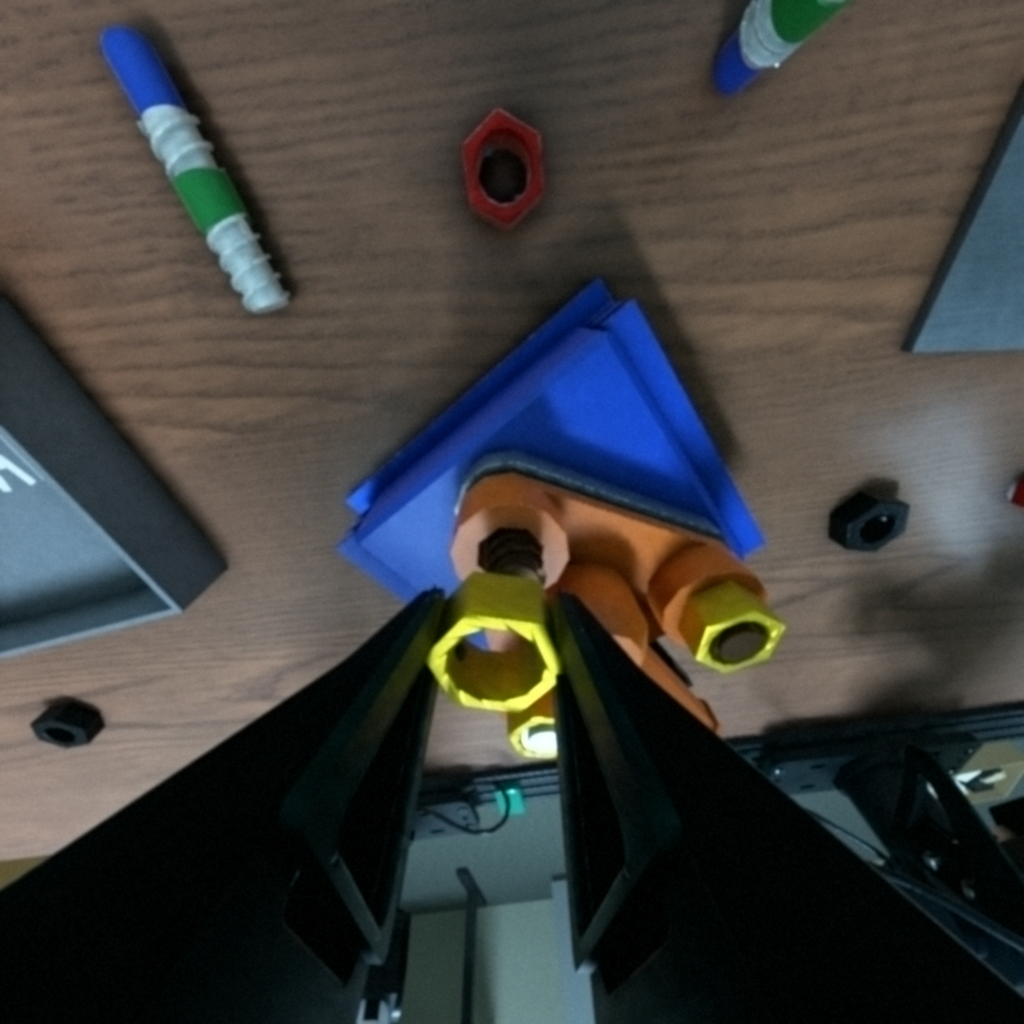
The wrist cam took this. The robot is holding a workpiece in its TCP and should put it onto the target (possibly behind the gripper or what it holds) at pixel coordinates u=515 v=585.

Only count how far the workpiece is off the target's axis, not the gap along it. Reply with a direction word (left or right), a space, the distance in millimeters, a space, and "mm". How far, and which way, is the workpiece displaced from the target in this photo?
left 5.4 mm
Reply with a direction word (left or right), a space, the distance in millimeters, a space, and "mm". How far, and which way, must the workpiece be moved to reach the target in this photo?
right 5.4 mm
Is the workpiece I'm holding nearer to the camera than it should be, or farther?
It's nearer than it should be.
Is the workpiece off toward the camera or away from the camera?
toward the camera
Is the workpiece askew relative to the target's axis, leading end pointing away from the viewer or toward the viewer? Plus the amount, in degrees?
away, 4°
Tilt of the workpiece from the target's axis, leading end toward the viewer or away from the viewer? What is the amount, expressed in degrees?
away, 4°
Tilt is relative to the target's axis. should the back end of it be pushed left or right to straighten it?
right
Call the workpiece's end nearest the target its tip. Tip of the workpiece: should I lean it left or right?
Left.
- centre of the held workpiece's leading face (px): [498, 619]
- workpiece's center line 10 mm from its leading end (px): [496, 647]
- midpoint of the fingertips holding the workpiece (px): [498, 609]
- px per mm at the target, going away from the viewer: 2.5
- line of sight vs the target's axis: 41°
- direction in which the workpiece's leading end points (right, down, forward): [0.01, -0.42, 0.91]
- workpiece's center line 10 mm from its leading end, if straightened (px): [498, 649]
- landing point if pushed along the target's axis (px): [497, 579]
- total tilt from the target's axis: 5°
